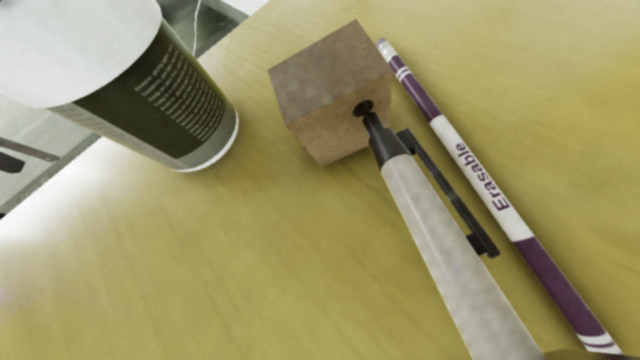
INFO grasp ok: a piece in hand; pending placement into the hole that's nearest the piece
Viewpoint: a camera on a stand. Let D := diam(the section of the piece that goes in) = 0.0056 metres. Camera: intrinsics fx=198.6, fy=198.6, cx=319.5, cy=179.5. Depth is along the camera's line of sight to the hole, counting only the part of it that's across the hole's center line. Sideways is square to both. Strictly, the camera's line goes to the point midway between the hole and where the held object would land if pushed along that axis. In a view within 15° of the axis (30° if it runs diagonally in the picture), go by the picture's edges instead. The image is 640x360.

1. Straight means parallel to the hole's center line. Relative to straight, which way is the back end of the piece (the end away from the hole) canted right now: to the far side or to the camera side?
Camera side

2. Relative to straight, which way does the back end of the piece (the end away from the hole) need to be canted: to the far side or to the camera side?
Far side

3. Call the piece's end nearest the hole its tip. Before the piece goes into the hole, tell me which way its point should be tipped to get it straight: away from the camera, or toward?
Toward

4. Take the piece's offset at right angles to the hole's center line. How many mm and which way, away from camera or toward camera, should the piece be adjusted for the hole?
1.8 mm away from the camera.

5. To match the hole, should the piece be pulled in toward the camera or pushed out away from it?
Pushed out

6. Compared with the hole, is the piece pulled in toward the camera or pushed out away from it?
Pulled in
